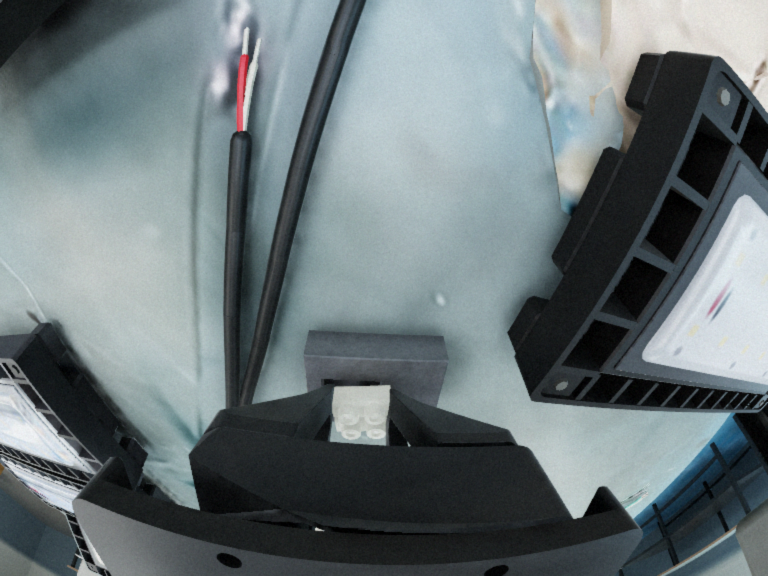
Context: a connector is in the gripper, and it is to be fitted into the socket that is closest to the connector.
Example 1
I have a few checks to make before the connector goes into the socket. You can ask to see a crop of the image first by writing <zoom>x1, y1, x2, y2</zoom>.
<zoom>280, 320, 440, 480</zoom>
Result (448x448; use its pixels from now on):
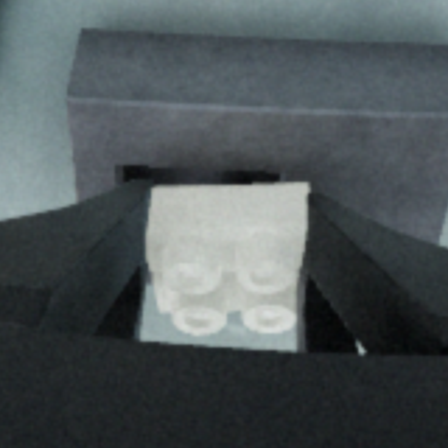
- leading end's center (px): (233,223)
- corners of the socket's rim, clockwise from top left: (114,164), (285,172), (275,264), (121,256)
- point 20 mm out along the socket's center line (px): (192,323)
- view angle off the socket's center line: 50.1°
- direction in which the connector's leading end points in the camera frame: [-0.02, -0.55, 0.83]
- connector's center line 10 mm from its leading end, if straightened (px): (231,274)
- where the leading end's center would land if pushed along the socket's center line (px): (233,217)

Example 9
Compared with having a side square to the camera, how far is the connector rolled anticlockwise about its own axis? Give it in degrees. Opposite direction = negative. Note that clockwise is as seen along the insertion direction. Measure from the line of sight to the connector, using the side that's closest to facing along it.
+5.5

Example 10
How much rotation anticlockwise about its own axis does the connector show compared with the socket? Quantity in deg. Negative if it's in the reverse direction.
+6.2

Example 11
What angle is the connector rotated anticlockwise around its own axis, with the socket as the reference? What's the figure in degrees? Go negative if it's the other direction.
+6.2
